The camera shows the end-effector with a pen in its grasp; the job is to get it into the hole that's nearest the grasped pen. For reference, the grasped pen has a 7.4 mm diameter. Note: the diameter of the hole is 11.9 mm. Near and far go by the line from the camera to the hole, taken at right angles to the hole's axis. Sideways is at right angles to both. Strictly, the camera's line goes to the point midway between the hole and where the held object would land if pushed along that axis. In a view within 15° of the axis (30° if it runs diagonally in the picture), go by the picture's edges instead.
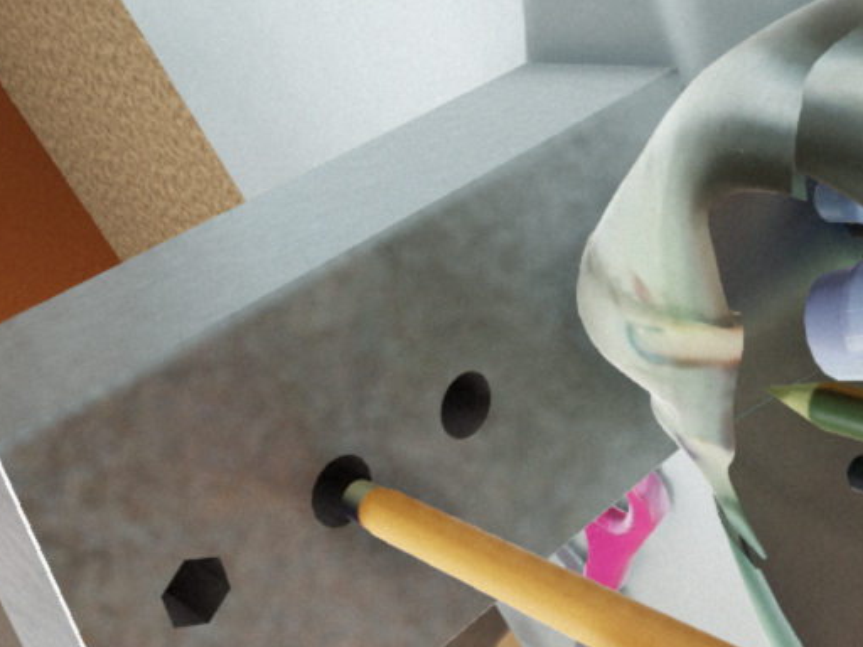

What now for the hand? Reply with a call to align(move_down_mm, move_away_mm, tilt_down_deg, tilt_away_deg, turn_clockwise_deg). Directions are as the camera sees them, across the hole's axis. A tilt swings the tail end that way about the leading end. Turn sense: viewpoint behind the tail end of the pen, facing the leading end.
align(0.0, -2.3, 0, 4, 0)
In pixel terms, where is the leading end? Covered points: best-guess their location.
(353, 497)
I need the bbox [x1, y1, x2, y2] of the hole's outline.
[311, 454, 371, 528]
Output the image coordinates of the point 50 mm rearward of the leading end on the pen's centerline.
(597, 615)
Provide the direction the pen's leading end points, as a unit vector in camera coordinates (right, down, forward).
[-0.59, -0.21, 0.78]
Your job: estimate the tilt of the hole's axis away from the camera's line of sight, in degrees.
44.2°
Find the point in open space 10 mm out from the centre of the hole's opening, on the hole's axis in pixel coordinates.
(384, 512)
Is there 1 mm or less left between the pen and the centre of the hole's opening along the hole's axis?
yes
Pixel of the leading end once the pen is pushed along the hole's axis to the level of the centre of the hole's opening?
(351, 496)
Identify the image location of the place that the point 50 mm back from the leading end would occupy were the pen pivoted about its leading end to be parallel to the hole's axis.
(609, 622)
